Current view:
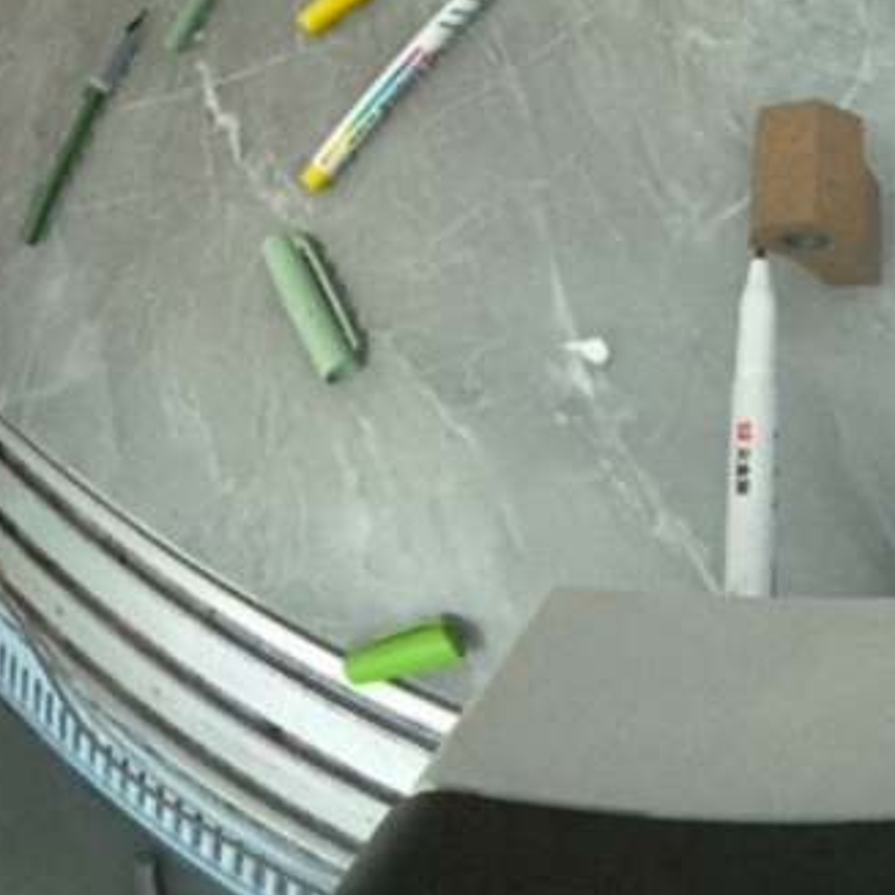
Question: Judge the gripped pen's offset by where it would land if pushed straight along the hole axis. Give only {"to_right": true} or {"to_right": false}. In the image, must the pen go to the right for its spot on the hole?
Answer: {"to_right": true}
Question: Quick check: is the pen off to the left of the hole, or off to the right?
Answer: It's off to the left.
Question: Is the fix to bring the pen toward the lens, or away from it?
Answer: Away from the lens, 13.1 mm.
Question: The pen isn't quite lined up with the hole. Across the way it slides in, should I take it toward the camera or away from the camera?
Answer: away
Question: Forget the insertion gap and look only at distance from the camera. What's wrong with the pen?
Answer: Too close to the camera.
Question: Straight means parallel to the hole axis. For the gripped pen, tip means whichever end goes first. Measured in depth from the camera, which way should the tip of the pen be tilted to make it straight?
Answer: Toward the camera
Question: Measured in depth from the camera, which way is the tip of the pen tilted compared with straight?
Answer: Away from the camera
